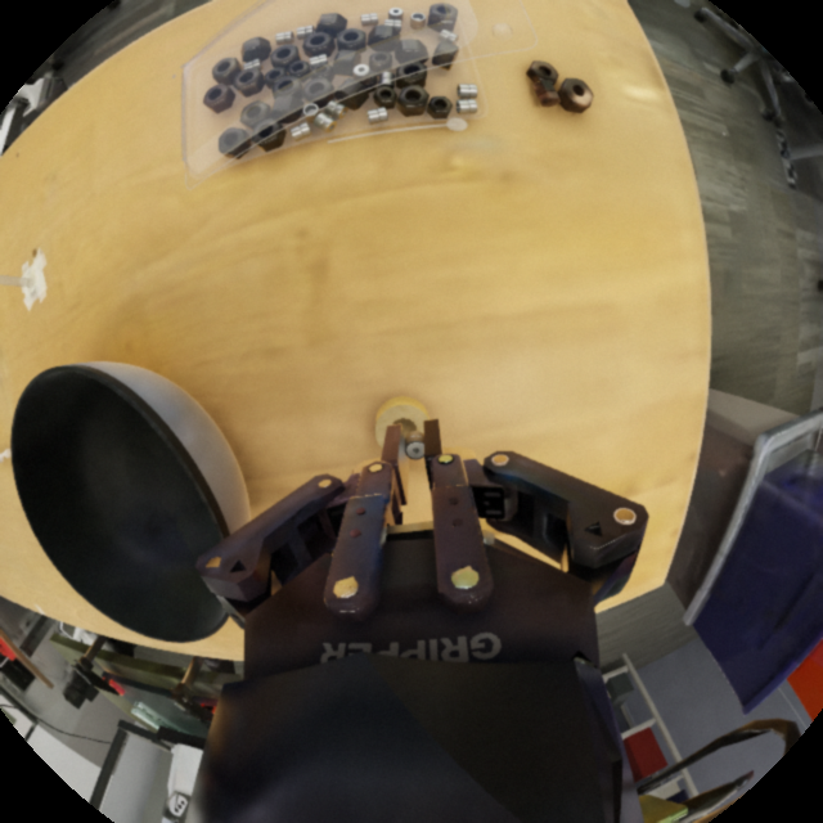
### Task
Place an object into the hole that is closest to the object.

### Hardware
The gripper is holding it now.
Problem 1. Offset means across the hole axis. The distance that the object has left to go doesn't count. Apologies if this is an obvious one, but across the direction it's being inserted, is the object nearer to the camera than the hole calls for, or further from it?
nearer
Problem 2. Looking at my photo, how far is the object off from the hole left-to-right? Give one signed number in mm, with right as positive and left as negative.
+6 mm
